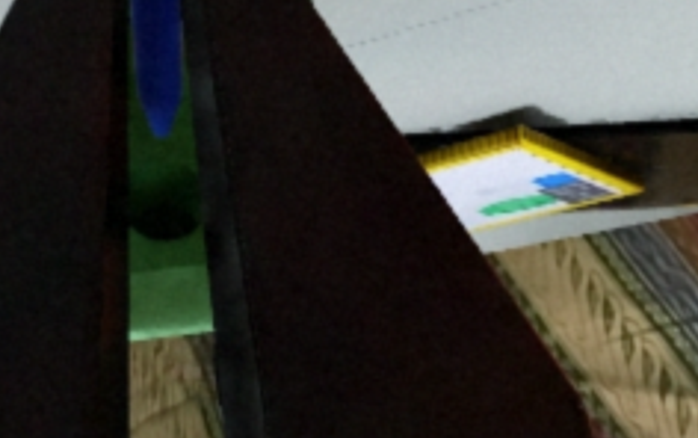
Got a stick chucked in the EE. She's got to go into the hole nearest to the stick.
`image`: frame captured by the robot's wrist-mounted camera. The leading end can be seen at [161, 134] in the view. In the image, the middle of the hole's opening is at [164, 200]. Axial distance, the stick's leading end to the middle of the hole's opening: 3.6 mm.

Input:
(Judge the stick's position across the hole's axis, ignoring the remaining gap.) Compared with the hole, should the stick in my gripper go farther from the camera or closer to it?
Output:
It should go closer to the camera.
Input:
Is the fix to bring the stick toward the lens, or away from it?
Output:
Toward the lens, 8 mm.
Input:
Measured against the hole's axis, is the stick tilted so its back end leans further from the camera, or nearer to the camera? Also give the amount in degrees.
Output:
Further, 7.8 degrees
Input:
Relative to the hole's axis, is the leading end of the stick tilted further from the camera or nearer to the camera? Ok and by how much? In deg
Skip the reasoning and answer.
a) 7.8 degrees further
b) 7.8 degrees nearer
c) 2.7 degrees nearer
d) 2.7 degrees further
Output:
b
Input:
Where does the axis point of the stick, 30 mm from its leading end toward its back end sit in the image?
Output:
[157, 19]
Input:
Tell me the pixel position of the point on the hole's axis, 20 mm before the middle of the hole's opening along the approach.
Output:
[165, 154]
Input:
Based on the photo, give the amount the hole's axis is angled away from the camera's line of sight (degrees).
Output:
16.8 degrees
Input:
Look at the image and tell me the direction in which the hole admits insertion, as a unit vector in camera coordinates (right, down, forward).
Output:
[0.04, 0.36, 0.93]
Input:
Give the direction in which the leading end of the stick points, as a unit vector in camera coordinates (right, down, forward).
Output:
[0.06, 0.49, 0.87]
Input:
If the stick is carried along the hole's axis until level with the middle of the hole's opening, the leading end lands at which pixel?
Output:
[161, 142]
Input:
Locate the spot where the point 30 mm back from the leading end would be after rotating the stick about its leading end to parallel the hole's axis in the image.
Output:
[162, 50]
